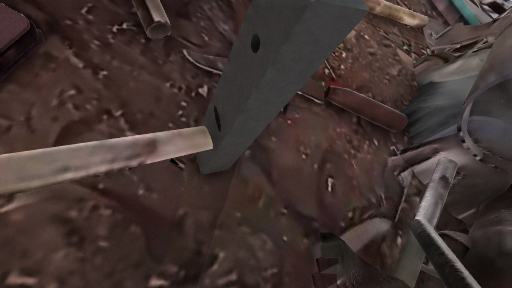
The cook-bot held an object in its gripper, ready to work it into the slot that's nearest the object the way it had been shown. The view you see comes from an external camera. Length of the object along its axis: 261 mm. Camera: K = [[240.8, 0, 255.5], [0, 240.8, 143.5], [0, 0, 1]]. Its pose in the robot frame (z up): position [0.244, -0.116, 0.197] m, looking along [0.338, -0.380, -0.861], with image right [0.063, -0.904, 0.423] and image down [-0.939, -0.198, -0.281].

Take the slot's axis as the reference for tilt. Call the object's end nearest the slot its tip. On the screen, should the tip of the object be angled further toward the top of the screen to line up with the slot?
No
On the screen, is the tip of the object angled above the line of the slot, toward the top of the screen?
Yes
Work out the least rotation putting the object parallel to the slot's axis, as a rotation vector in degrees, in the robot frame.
[-15, -6, -7]
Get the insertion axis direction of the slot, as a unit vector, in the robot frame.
[0.35, -0.94, 0.00]
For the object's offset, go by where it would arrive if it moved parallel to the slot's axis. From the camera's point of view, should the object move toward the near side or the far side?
Toward the far side.
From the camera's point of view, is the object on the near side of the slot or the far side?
The near side.
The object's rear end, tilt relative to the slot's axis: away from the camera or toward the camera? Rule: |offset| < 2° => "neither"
toward
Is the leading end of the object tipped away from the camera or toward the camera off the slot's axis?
away
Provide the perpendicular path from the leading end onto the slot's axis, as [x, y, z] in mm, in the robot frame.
[10.4, 3.9, -2.2]
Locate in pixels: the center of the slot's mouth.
(217, 118)
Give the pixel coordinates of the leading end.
(208, 137)
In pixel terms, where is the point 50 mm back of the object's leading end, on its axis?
(108, 155)
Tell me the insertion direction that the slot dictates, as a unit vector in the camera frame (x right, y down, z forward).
[0.87, -0.14, 0.47]
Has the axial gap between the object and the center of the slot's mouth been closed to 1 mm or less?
no
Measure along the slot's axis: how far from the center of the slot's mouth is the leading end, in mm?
8.7 mm
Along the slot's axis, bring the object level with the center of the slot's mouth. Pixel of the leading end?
(222, 135)
